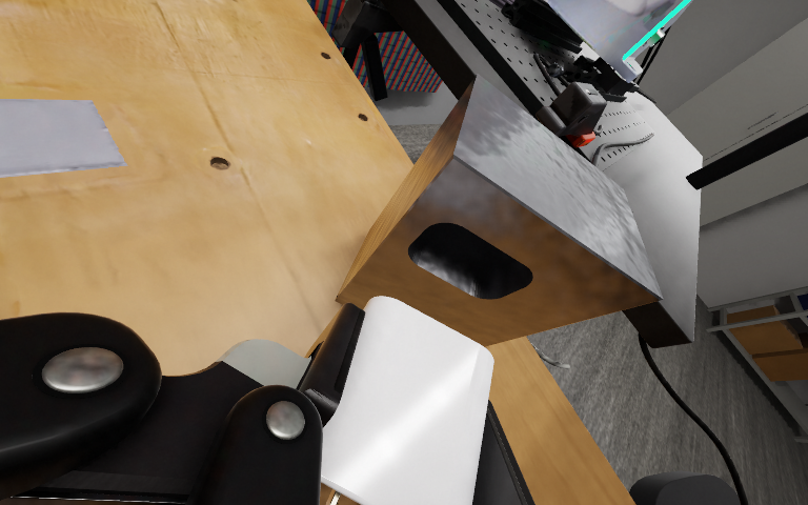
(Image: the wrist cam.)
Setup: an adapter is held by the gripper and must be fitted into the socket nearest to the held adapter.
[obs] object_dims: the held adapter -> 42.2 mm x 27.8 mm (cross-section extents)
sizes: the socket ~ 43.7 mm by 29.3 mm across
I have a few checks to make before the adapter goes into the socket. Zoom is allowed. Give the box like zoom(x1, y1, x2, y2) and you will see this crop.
zoom(180, 45, 640, 505)
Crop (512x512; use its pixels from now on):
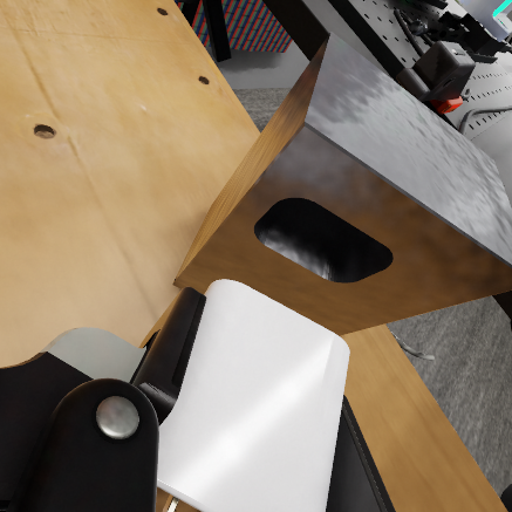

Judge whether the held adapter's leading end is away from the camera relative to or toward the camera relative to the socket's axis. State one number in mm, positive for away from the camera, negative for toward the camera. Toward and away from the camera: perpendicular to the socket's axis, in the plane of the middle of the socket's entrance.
4.2

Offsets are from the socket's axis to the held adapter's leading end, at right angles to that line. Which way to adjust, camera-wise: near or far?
Near.

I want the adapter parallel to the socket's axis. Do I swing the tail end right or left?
right

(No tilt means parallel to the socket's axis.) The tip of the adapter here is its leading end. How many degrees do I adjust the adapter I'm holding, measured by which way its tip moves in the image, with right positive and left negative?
-5.7°

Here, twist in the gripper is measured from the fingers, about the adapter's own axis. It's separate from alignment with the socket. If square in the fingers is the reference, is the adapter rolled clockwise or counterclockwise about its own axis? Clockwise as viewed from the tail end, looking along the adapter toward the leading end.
counterclockwise

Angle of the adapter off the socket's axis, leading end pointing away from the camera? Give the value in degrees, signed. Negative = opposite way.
6.6

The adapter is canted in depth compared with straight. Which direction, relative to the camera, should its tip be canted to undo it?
Toward the camera

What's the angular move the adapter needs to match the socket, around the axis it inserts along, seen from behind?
11.3 degrees clockwise

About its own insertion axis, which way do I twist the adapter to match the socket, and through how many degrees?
Clockwise, through 11.3 degrees.
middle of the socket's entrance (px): (320, 245)
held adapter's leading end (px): (270, 327)
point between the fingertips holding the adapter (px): (245, 363)
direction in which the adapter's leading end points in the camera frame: [0.36, -0.65, 0.66]
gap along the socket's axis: 29.3 mm
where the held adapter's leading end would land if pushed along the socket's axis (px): (290, 247)
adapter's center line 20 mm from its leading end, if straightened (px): (252, 403)
